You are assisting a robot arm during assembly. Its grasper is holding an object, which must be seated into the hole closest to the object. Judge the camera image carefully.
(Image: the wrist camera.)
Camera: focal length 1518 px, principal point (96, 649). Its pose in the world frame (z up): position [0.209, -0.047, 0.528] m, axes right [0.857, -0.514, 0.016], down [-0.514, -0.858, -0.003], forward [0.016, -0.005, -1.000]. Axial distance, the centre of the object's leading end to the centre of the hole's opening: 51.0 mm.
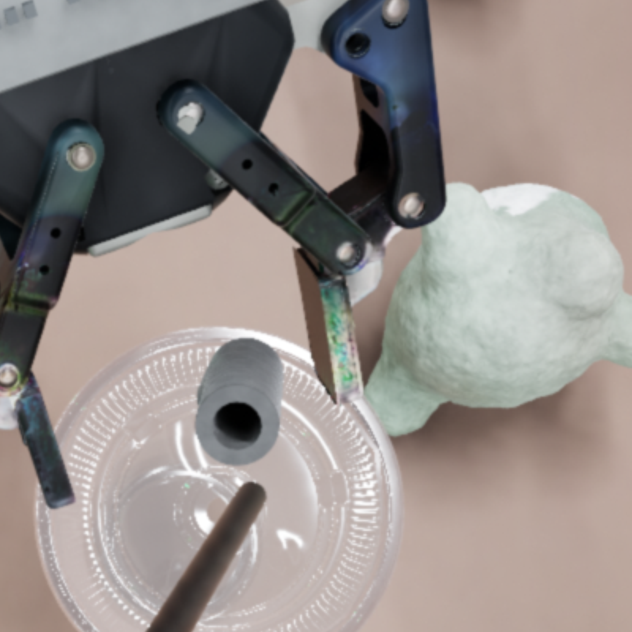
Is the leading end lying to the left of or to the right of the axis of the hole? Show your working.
Leading end at (251, 496), hole at (236, 426)
Gap along the axis ≈ 51.0 mm
Pushed straight in, it lands at (261, 420)
Its miss has a component of 23.0 px right
Scale that way ≈ 4.54 px/mm
Offset = 23.0 / 4.54 = 5.1 mm
=> right

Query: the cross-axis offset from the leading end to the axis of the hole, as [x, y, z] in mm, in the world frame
[-5.0, 1.7, -1.4]

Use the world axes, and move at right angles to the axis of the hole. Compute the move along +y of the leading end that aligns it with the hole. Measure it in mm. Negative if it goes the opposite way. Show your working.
Move right ≈ -5.1 mm, along [0.77, -0.63, 0.09]
Move to the far side ≈ 2.1 mm, along [-0.54, -0.72, -0.44]
y: -5.1 × -0.63 + 2.1 × -0.72 = 1.7 mm
=> 1.7

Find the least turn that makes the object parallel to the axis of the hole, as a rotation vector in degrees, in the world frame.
[7, 2, 3]

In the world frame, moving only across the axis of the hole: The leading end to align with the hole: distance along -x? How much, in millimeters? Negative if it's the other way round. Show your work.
Move right ≈ -5.1 mm, along [0.77, -0.63, 0.09]
Move to the far side ≈ 2.1 mm, along [-0.54, -0.72, -0.44]
x: -5.1 × 0.77 + 2.1 × -0.54 = -5.1 mm
=> 5.1

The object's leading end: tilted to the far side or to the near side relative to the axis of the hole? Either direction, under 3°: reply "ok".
far side

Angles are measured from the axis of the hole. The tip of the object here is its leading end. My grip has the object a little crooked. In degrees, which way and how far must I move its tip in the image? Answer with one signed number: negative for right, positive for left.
7°

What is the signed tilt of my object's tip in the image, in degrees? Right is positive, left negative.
7°

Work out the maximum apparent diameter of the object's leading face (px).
30 px

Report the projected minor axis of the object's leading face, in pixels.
29 px

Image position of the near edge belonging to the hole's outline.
(240, 402)

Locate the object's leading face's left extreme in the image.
(236, 493)

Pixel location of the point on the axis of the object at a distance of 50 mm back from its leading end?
(205, 572)

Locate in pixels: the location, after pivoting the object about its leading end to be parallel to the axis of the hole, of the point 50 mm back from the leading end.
(238, 599)

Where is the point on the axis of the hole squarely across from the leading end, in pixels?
(223, 503)

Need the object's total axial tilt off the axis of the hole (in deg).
8°
